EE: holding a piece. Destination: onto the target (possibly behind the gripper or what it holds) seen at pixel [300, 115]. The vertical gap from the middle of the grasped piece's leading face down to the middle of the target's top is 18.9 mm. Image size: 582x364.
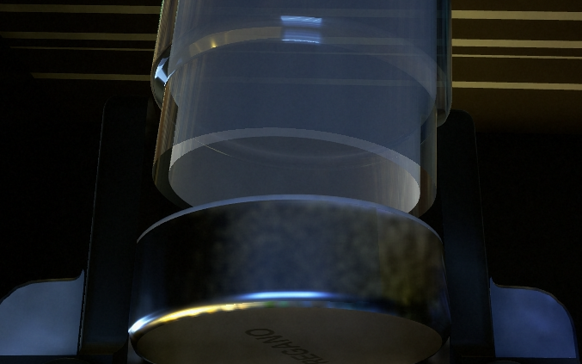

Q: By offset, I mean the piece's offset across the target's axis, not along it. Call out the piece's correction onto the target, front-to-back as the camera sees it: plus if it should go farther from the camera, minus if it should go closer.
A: -8.2 mm
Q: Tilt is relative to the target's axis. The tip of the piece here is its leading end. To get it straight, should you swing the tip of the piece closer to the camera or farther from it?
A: closer
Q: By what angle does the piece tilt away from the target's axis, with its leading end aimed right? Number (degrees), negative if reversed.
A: -4
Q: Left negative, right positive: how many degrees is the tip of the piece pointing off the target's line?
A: -4°
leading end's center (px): (290, 257)
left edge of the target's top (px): (153, 104)
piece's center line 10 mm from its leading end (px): (290, 324)
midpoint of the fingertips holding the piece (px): (290, 119)
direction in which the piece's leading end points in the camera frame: [-0.03, -0.91, 0.42]
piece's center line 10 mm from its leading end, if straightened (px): (285, 325)
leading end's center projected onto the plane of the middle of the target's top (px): (299, 140)
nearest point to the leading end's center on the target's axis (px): (290, 239)
